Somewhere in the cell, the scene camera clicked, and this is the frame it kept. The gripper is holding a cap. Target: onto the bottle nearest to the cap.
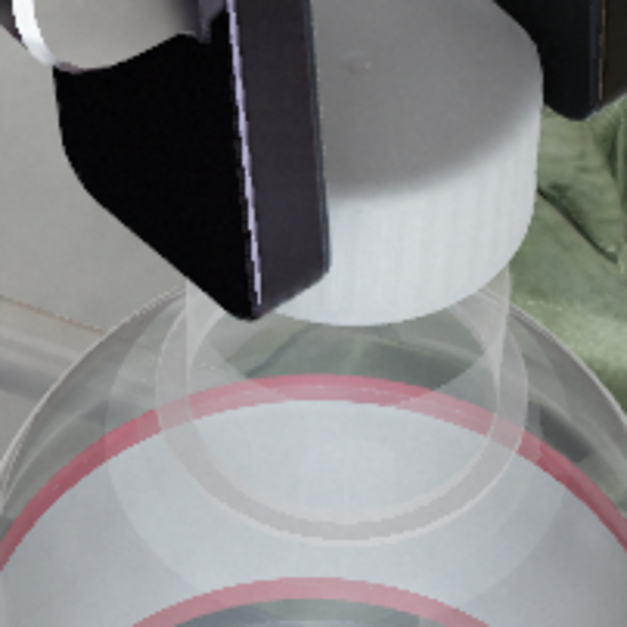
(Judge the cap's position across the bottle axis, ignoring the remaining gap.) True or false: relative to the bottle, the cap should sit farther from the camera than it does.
False
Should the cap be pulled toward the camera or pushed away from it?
pulled
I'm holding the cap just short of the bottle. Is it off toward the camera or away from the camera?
It's off away from the camera.
